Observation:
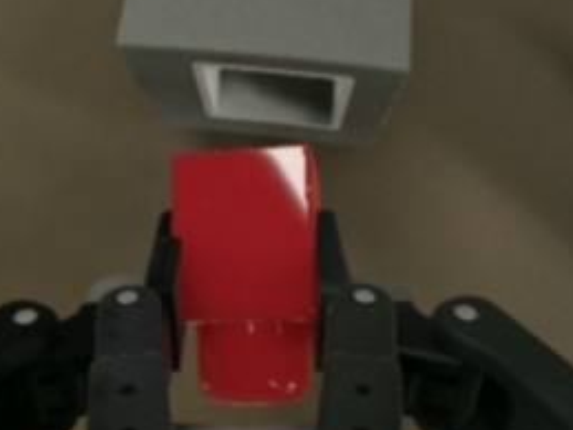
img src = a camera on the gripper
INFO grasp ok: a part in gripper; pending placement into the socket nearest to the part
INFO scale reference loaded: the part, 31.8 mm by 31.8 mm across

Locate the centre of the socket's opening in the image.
(272, 98)

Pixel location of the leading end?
(250, 167)

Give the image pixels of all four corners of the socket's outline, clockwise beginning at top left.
(202, 66), (344, 80), (331, 126), (214, 114)

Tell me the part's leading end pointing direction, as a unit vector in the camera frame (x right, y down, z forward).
[0.00, -0.99, 0.16]

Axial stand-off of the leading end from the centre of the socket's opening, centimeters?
1.8 cm

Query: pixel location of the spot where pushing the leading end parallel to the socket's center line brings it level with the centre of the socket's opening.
(258, 99)

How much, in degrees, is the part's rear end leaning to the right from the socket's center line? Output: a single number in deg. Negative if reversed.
8

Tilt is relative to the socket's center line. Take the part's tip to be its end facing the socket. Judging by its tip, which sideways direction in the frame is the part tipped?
Left

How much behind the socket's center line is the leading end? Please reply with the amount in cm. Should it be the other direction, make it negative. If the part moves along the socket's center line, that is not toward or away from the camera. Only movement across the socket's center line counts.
0.2

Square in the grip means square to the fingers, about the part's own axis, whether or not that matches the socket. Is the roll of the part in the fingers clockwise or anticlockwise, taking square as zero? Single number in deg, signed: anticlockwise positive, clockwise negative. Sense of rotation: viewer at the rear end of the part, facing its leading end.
9

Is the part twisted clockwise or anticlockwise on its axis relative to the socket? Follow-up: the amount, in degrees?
Anticlockwise, 8°
